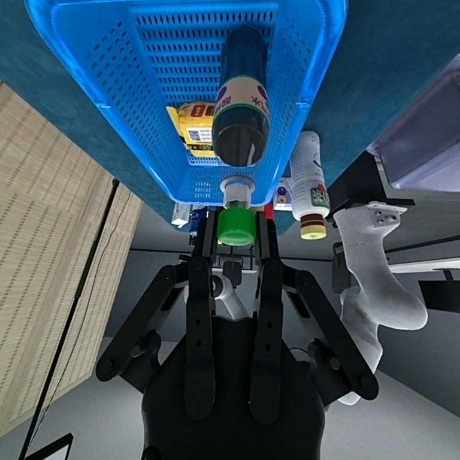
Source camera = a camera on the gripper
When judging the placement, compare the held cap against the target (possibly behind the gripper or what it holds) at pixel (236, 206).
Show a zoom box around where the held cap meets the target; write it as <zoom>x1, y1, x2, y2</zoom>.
<zoom>180, 160, 280, 260</zoom>
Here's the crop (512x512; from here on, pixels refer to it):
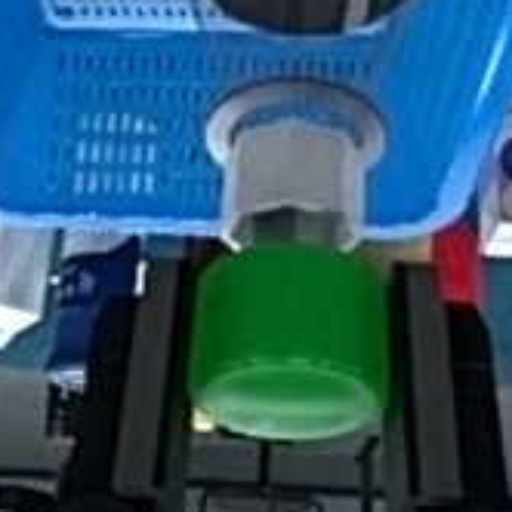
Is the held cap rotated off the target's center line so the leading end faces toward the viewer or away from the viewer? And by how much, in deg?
9.1° away
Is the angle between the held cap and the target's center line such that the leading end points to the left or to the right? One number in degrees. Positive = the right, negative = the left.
-0.7
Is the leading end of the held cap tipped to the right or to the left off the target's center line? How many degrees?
0.7° left
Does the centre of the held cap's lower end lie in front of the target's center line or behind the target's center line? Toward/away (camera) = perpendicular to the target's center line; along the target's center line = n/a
in front
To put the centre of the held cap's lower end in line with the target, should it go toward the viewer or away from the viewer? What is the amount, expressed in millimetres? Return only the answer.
8 mm away
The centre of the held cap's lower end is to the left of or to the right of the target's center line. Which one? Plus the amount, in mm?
1 mm right
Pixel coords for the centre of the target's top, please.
(290, 237)
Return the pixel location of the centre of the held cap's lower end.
(291, 298)
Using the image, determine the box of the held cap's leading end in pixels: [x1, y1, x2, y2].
[196, 242, 386, 343]
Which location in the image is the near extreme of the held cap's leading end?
(293, 242)
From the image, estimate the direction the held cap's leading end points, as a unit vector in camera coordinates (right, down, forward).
[0.05, -0.88, 0.47]
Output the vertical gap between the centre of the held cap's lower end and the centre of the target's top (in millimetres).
15
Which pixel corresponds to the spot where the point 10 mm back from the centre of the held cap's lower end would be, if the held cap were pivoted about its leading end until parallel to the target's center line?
(288, 356)
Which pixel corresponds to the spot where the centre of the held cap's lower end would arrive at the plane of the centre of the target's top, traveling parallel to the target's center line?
(294, 216)
